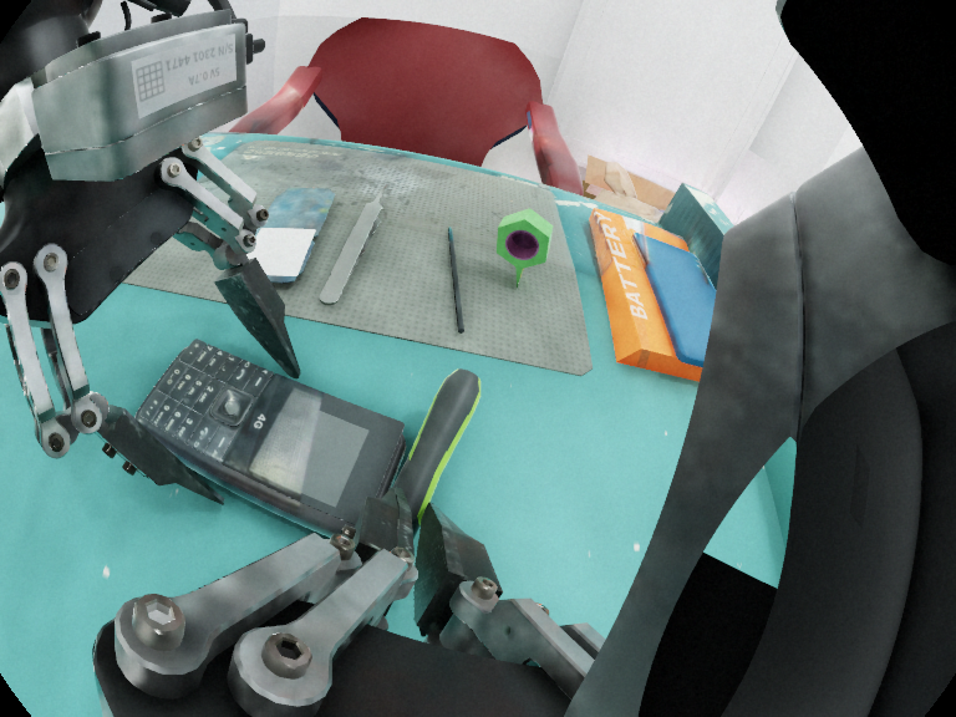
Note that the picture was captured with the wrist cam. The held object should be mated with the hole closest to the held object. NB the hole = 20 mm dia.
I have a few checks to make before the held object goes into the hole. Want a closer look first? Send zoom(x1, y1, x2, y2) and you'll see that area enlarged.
zoom(290, 130, 670, 510)
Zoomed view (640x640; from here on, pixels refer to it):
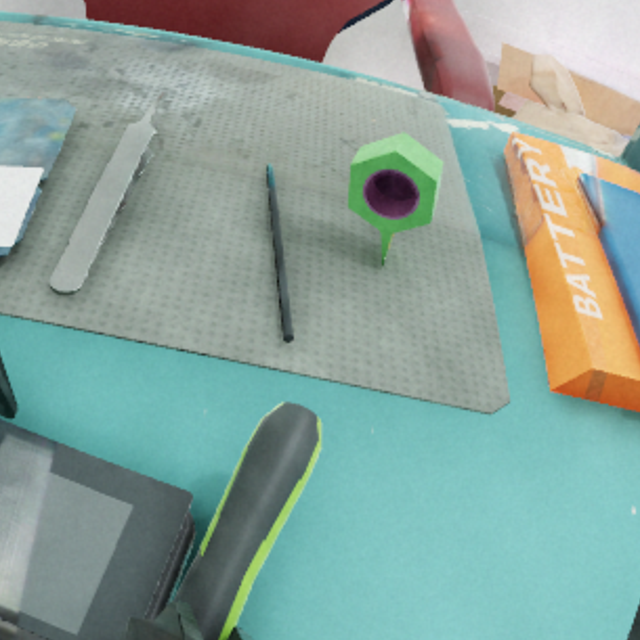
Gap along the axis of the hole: 115.7 mm
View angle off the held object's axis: 65.7 deg
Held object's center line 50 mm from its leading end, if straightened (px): [231, 579]
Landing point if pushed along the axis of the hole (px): [392, 196]

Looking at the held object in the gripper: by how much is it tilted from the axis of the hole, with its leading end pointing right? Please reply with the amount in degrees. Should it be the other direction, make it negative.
2.5

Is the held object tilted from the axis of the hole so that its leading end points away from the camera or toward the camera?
Toward

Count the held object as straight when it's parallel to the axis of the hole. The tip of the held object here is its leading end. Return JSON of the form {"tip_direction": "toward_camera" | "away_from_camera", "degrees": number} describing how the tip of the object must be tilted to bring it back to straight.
{"tip_direction": "away_from_camera", "degrees": 14.8}
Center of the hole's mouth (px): [391, 194]
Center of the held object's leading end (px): [301, 412]

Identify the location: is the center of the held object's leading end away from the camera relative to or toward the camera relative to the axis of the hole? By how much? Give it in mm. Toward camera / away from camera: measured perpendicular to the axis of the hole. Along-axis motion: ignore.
Away, 0.4 mm
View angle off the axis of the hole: 30.6 deg
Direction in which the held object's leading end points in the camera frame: [0.38, -0.80, 0.45]
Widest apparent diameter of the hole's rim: 52 px
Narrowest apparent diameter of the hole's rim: 44 px
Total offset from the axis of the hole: 0.7 mm
